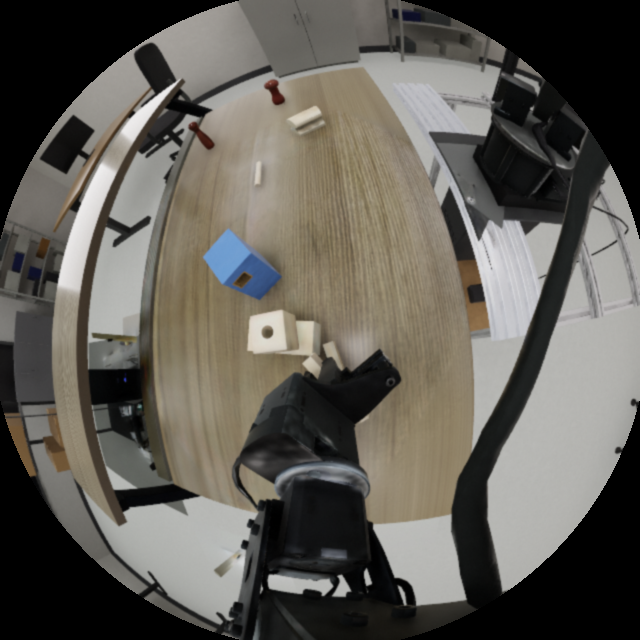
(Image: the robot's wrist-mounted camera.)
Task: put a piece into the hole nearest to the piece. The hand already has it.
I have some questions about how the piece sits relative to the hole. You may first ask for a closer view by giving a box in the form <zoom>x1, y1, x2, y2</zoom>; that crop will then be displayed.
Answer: <zoom>220, 250, 360, 390</zoom>
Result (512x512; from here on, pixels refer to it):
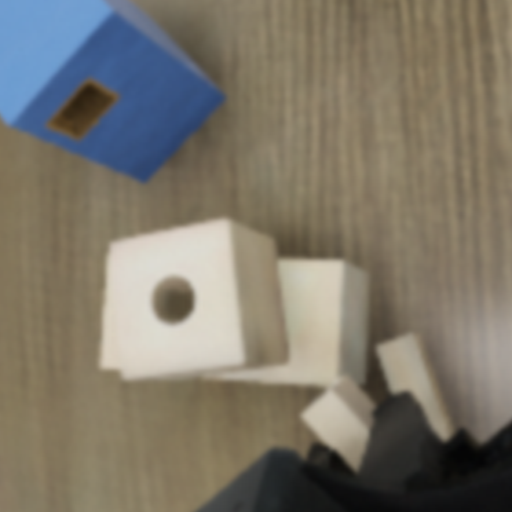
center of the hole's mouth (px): (83, 110)
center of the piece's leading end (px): (323, 394)
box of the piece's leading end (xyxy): [299, 372, 346, 415]
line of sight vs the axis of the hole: 56°
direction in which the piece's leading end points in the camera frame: [-0.67, -0.74, 0.04]
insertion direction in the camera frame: [-0.67, -0.71, 0.24]
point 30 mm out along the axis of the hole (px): (152, 194)
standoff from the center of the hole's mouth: 88.6 mm
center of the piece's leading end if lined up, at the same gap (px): (320, 389)
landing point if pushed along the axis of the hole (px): (92, 123)
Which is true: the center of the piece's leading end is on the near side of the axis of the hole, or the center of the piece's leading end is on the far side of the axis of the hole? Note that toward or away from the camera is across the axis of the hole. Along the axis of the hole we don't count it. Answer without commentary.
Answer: far side
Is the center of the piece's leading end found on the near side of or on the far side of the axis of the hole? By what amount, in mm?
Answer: far side, 7.1 mm
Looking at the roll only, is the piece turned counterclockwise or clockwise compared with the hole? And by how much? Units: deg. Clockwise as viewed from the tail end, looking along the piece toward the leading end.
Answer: Can't tell exactly from this view: probably between 12° counterclockwise and 49° counterclockwise. A closer look or another angle would help.
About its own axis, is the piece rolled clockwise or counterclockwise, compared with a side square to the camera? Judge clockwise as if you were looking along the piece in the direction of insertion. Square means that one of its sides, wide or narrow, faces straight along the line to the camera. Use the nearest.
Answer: counterclockwise
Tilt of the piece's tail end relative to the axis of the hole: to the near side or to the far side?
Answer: far side
